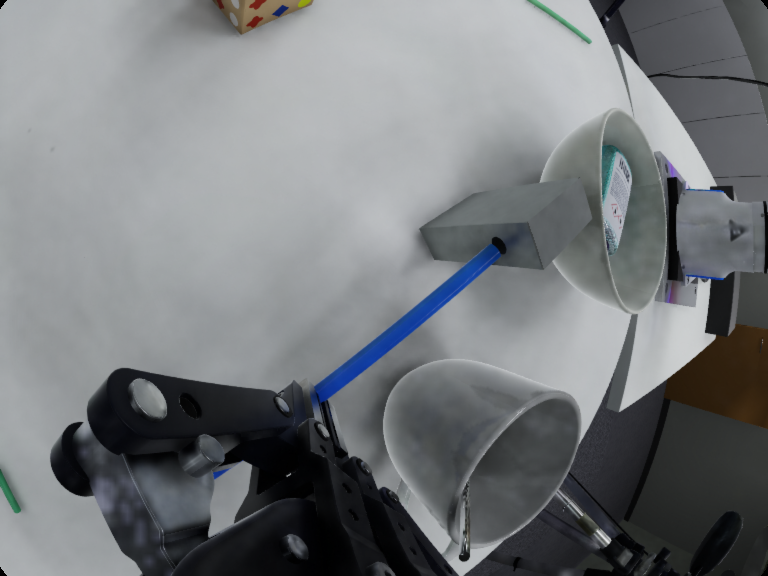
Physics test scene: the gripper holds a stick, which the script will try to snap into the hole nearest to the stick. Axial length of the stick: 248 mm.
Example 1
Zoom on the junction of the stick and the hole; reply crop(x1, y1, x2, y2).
crop(440, 200, 540, 300)
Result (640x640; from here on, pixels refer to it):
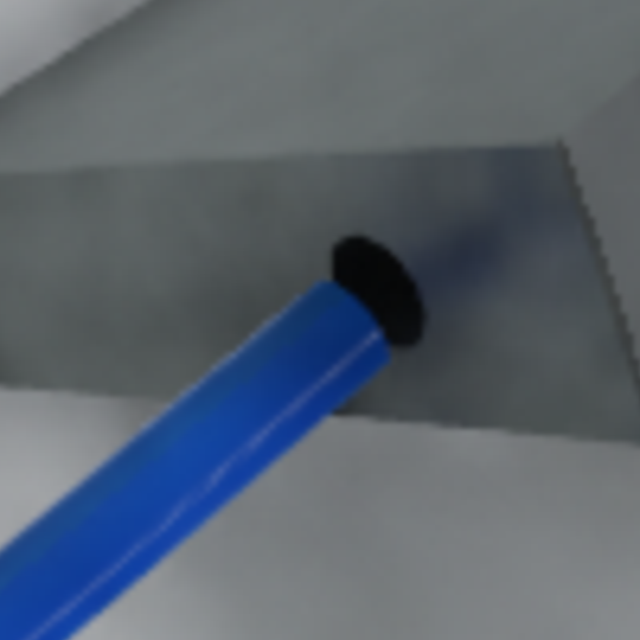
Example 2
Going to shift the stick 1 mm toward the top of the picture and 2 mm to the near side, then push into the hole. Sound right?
Not yet. Swing the stick's rear end 10° to the near side, pivoting on its leading end. Then make that move, and guide it straight in.
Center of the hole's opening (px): (377, 292)
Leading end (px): (351, 323)
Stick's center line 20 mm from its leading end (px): (159, 485)
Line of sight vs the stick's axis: 63°
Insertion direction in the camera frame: [0.78, -0.55, 0.30]
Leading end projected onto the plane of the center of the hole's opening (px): (371, 307)
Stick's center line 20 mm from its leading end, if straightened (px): (171, 467)
